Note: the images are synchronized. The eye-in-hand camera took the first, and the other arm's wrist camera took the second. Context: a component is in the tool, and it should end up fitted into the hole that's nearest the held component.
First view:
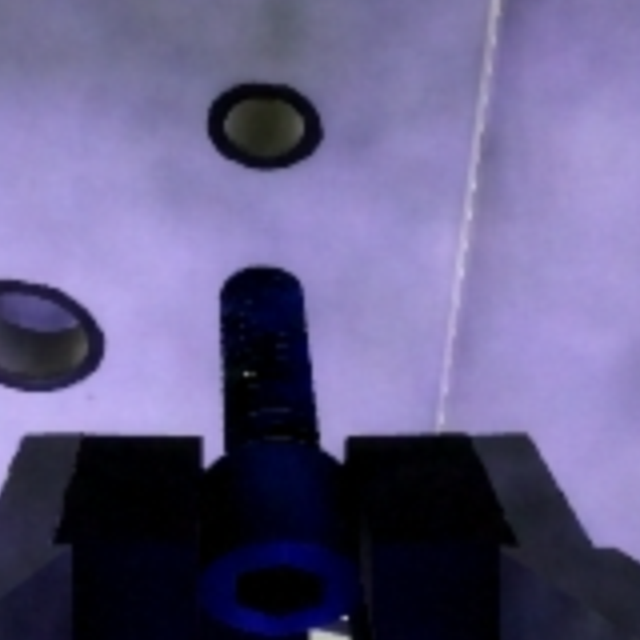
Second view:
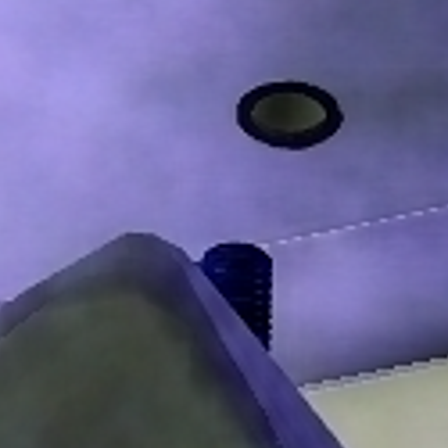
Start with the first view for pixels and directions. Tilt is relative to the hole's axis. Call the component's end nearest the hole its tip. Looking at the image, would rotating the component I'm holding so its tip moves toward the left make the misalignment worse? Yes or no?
Yes
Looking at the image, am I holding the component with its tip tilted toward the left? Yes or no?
Yes
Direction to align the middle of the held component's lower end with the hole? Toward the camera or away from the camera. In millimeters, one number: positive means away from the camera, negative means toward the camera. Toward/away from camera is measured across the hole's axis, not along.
-5.3
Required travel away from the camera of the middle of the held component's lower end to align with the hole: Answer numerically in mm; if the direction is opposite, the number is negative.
-5.3
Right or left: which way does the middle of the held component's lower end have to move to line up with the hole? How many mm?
Left, 0.4 mm
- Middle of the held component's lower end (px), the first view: (261, 290)
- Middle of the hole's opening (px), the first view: (264, 127)
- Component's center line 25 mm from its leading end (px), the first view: (276, 549)
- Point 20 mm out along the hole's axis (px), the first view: (257, 267)
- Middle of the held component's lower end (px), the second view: (237, 259)
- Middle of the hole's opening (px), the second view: (288, 115)
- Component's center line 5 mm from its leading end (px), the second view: (235, 299)
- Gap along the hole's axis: 18.1 mm
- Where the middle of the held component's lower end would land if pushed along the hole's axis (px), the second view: (248, 125)
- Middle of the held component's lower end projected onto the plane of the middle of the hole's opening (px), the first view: (266, 163)
